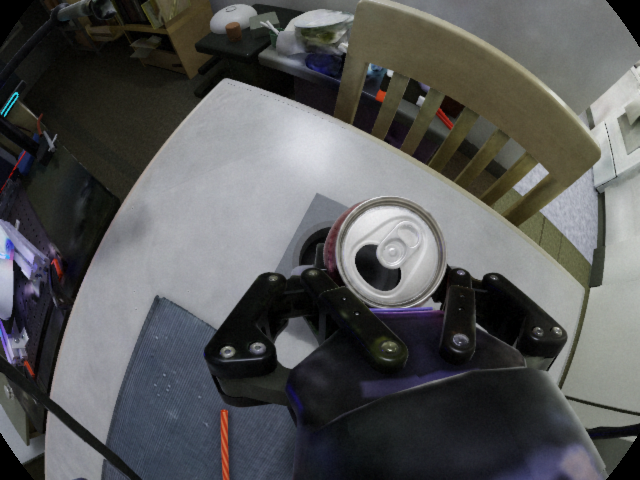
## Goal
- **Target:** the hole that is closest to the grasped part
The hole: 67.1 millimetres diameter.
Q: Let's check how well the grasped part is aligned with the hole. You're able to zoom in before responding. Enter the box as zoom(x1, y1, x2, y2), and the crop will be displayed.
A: zoom(210, 180, 450, 420)
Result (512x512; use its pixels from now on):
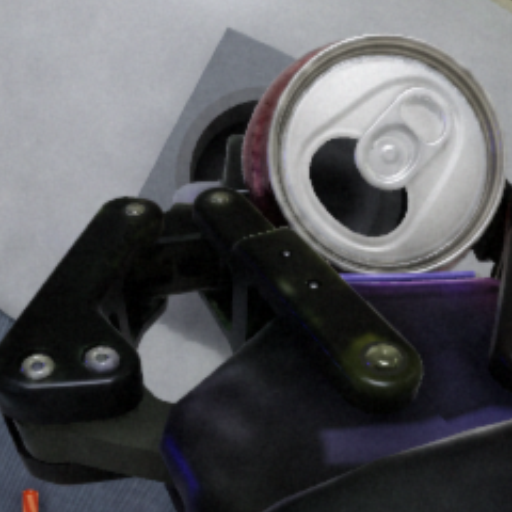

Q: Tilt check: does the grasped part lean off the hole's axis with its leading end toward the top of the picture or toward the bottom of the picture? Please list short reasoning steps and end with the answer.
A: Leading end at [325, 197]
50 mm back along its center line: [343, 185]
If it were straight, that would be at [352, 181]
The difference has a component of 4.5 px toward the bottom of the picture
At about 2.89 px/mm, that's 4.5 / 2.89 = 1.6 mm
Its tail end leans asin(1.6 / 50) = 2° that way, so its leading end points toward the top of the picture
Final answer: up

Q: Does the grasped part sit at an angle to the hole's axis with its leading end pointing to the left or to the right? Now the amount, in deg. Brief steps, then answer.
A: Leading end at [325, 197]
50 mm back along its center line: [343, 185]
If it were straight, that would be at [352, 181]
The difference has a component of 9.1 px to the left
At about 2.82 px/mm, that's 9.1 / 2.82 = 3.2 mm
Its tail end leans asin(3.2 / 50) = 4° that way, so its leading end points to the right
Final answer: right, 4°

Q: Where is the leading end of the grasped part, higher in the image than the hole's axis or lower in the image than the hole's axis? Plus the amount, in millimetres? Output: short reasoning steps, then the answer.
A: Leading end at [325, 197], hole at [266, 173]
Gap along the axis ≈ 3.2 mm
Pushed straight in, it lands at [324, 197]
Its miss has a component of 24.8 px toward the bottom of the picture
Scale that way ≈ 2.27 px/mm
Offset = 24.8 / 2.27 = 10.9 mm
Final answer: lower, 10.9 mm

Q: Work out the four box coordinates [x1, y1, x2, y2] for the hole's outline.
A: [189, 99, 341, 250]

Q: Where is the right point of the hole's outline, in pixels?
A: [342, 173]

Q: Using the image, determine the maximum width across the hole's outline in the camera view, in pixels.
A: 153 px

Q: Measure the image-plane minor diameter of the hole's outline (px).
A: 149 px

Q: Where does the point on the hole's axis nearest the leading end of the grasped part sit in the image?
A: [267, 172]
